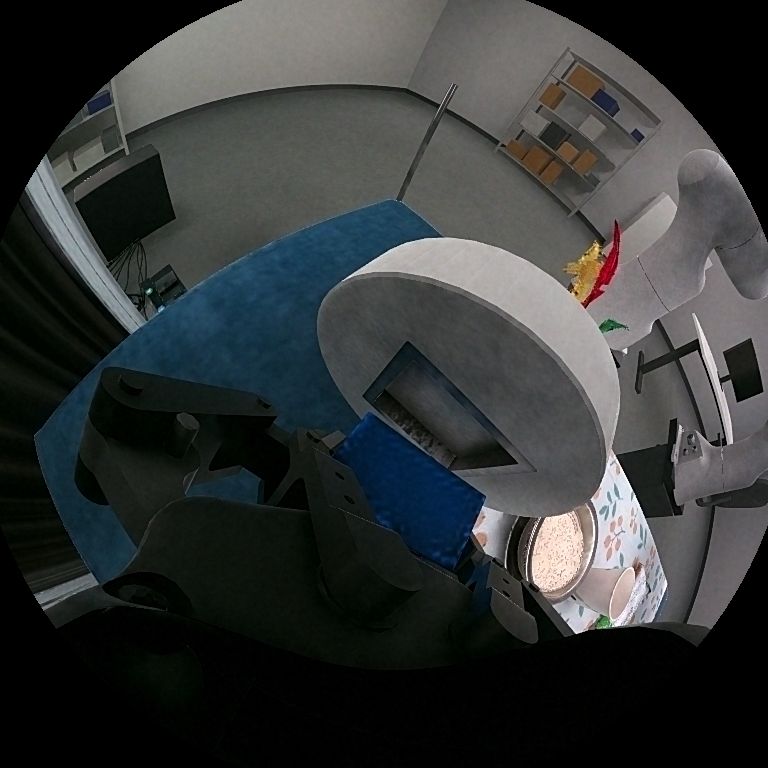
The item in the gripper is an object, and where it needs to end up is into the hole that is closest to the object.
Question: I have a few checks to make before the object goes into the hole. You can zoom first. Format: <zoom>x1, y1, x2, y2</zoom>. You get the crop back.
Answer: <zoom>240, 290, 570, 620</zoom>
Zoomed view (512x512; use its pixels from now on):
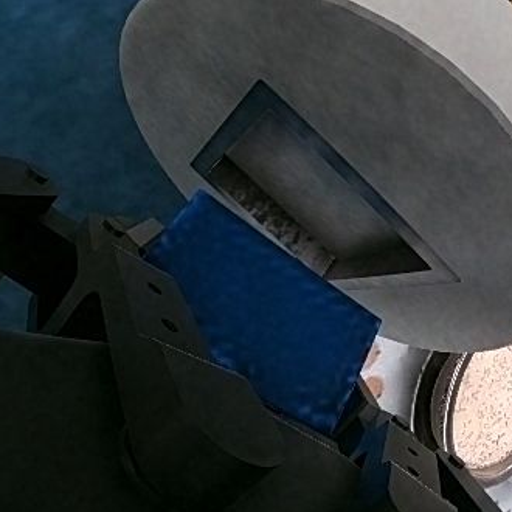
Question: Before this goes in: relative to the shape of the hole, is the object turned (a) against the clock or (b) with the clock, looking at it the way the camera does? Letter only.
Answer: a
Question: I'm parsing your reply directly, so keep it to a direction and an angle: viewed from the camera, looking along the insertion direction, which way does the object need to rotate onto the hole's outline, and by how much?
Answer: clockwise 6°
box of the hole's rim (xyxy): [205, 107, 433, 280]
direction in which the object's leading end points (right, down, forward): [0.51, -0.62, 0.60]
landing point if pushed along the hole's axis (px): (298, 226)
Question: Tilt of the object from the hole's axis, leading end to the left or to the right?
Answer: left
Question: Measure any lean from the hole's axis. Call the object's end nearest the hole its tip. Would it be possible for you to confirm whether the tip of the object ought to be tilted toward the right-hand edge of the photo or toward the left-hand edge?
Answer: It ought to be tilted toward the right-hand edge.
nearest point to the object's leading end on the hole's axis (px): (253, 279)
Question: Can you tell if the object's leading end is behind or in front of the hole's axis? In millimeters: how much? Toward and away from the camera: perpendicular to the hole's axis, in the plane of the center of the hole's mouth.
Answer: 9.9 mm behind
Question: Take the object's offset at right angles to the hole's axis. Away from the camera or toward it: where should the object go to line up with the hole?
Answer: Toward it
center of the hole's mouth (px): (303, 215)
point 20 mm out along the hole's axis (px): (267, 261)
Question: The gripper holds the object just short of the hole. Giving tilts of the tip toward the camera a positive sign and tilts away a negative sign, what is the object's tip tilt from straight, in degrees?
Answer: -10°
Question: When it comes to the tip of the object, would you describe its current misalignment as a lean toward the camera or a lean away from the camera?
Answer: Away
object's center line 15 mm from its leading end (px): (228, 324)
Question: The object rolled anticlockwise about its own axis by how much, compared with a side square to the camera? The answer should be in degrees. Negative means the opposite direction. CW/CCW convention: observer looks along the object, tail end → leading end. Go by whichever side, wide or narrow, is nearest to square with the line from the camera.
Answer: -12
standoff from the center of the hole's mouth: 27.0 mm
